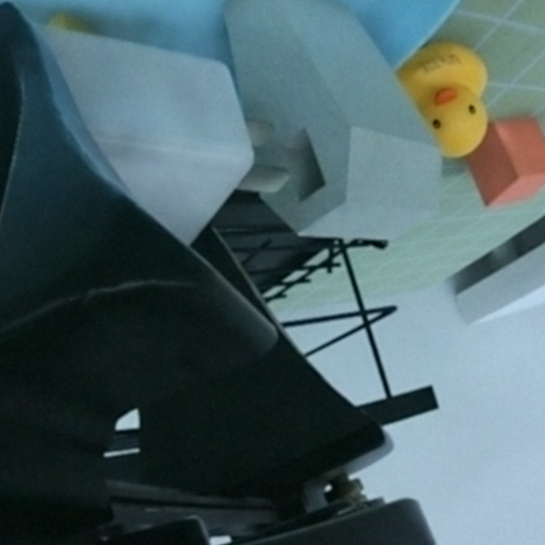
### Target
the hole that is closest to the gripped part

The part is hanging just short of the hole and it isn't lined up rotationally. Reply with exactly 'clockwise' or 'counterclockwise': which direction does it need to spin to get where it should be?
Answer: clockwise
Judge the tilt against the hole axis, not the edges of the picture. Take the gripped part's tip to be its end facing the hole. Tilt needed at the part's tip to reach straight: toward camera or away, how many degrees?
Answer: Away, 10°
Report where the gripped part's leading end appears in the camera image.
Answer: (276, 157)
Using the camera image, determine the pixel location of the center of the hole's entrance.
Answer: (303, 164)
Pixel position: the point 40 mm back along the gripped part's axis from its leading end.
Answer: (100, 130)
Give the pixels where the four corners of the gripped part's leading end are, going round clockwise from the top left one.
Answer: (276, 123), (293, 173), (276, 193), (261, 143)
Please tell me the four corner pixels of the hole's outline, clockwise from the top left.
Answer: (281, 145), (305, 126), (326, 184), (300, 203)
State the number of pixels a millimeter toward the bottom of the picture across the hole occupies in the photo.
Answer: 4.5
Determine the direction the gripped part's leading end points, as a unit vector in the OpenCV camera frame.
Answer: [0.89, 0.13, 0.43]
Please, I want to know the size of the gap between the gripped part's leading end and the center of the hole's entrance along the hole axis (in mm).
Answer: 7.8 mm
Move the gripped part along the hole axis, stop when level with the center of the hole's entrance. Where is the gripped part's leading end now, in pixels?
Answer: (301, 161)
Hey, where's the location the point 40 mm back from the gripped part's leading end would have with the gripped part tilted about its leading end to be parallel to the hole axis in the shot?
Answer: (114, 131)
